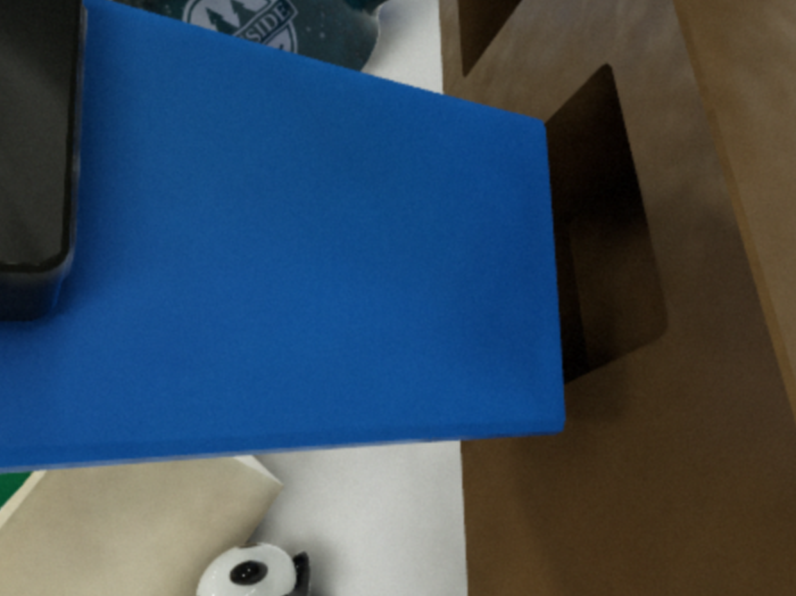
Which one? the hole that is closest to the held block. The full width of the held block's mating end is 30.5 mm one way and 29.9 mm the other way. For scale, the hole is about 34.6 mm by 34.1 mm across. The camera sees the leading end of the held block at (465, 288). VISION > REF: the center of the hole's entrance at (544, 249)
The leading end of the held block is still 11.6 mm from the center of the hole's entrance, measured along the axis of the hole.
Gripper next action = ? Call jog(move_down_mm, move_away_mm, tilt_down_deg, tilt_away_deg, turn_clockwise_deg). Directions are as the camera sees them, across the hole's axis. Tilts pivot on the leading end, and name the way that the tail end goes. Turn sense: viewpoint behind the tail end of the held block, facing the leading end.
jog(-6.2, 4.2, -4, 9, -14)

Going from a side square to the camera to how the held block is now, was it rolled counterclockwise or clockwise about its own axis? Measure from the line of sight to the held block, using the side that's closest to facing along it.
counterclockwise
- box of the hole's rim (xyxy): [471, 50, 671, 424]
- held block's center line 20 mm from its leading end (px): (290, 272)
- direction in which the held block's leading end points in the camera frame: [0.84, 0.10, 0.53]
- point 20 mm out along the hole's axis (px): (393, 216)
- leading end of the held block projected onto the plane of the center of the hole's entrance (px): (554, 303)
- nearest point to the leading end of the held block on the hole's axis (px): (460, 230)
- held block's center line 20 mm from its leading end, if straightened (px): (284, 256)
